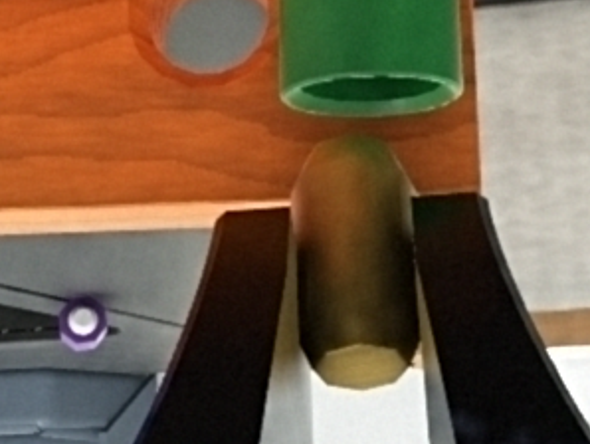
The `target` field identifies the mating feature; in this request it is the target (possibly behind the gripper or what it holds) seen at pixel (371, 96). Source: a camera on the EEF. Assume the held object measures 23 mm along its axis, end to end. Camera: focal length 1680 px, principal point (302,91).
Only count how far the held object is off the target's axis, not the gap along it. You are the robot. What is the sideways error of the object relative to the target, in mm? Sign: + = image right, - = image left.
-2.2 mm
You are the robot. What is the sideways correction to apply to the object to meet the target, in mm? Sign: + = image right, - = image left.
+2.2 mm
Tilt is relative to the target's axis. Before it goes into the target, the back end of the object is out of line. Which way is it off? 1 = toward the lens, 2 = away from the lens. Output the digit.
1
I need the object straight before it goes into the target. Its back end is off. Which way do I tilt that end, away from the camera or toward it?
Away from the camera.
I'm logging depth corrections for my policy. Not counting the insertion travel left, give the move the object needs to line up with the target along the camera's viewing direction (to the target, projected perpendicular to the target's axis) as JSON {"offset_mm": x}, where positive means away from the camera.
{"offset_mm": 1.6}
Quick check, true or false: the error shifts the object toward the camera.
True
